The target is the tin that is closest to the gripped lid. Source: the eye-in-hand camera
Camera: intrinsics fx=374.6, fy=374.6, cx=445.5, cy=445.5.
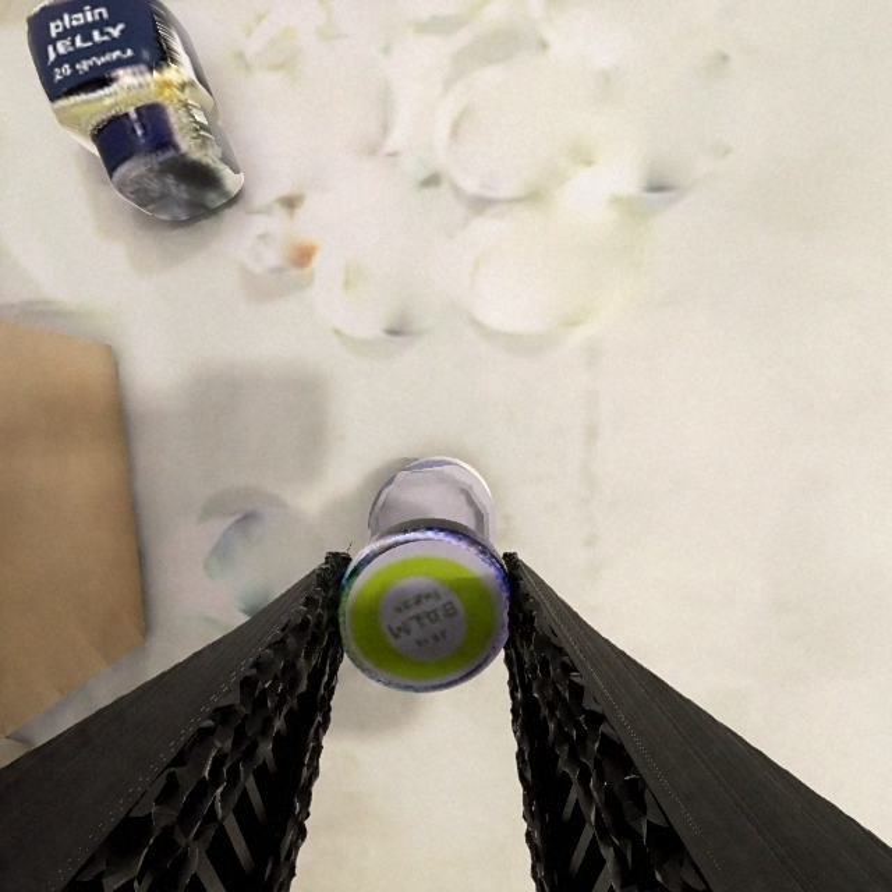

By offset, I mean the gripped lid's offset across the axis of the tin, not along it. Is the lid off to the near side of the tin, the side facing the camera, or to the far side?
far
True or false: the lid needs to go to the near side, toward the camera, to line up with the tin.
True
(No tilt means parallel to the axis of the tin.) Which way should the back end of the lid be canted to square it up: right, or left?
It should be canted left.
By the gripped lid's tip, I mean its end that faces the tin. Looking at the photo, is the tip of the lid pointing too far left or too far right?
It's pointing too far left.
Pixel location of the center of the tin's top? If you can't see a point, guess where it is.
(429, 531)
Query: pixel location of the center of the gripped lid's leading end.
(425, 599)
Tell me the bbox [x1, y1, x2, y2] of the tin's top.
[369, 471, 489, 590]
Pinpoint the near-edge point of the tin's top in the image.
(447, 473)
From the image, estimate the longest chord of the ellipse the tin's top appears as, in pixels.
122
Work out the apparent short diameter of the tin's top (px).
117
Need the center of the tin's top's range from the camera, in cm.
11.1 cm
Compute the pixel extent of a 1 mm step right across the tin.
3.5
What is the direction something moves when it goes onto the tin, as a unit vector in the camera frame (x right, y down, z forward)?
[0.07, -0.06, 1.00]
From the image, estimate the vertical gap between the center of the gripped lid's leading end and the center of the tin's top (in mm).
18.6
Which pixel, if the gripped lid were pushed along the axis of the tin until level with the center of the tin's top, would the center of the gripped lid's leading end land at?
(433, 569)
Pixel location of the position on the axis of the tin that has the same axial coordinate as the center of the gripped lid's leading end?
(420, 554)
